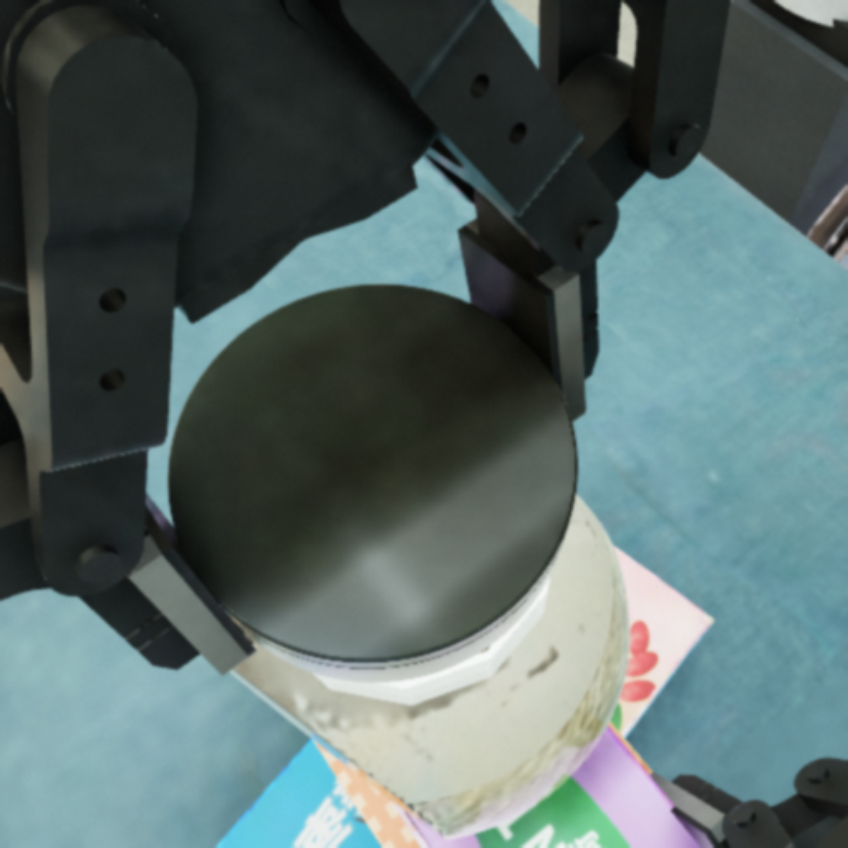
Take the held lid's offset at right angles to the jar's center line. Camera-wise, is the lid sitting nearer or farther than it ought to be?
farther
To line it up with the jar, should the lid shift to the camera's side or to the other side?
the camera's side
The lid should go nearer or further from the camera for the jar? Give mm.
Nearer, 3.3 mm.
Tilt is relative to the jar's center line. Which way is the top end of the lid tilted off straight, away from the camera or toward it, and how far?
Toward the camera, 4 degrees
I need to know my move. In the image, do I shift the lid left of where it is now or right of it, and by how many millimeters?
Right of it, 1.6 mm
